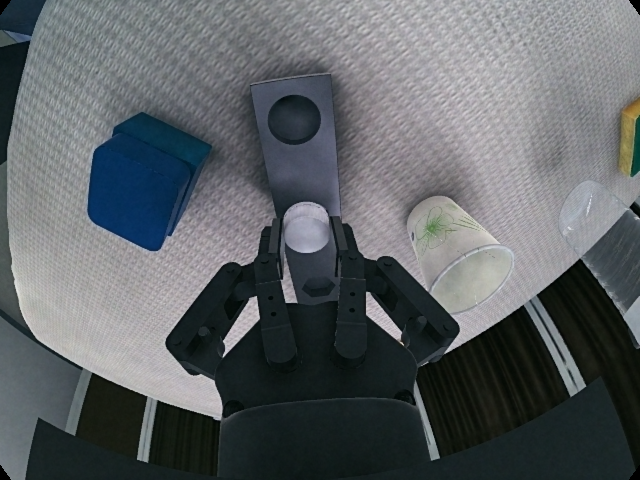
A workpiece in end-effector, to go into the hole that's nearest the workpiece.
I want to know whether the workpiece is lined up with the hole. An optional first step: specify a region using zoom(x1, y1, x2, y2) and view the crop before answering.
zoom(260, 160, 360, 260)
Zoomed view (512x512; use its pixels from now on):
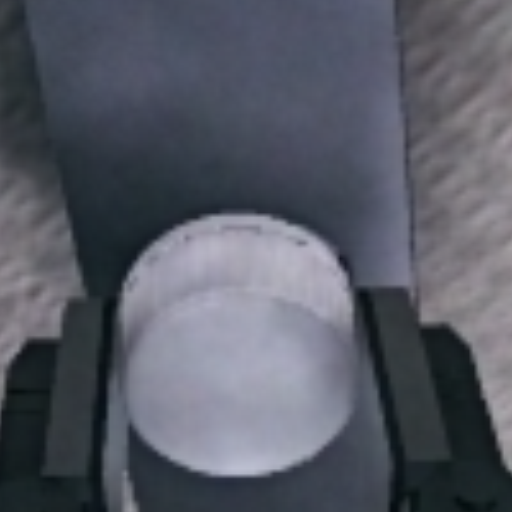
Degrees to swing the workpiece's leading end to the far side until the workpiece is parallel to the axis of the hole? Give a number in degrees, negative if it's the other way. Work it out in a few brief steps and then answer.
Leading end at (236, 310)
10 mm back along its center line: (238, 354)
If it were straight, that would be at (238, 353)
The difference has a component of 0.1 px to the far side
At about 6.01 px/mm, that's 0.1 / 6.01 = 0.0 mm
Its tail end leans asin(0.0 / 10) = 0° that way
Answer: 0
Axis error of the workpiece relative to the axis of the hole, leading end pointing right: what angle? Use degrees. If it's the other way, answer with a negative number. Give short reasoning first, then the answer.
Leading end at (236, 310)
10 mm back along its center line: (238, 354)
If it were straight, that would be at (238, 353)
The difference has a component of 0.8 px left
At about 7.52 px/mm, that's 0.8 / 7.52 = 0.1 mm
Its tail end leans asin(0.1 / 10) = 1° that way, so its leading end points right
Answer: +1
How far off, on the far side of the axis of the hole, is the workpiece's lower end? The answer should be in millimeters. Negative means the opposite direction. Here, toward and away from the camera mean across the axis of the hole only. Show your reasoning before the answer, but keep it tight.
Leading end at (236, 310), hole at (249, 312)
Gap along the axis ≈ 9.5 mm
Pushed straight in, it lands at (233, 272)
Its miss has a component of 40.3 px to the near side
Scale that way ≈ 5.65 px/mm
Offset = 40.3 / 5.65 = 7.1 mm
Answer: -7.1
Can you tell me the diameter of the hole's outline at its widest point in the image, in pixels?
222
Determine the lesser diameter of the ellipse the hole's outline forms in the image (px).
181
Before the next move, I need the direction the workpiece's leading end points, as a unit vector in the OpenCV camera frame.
[-0.07, -0.63, 0.77]
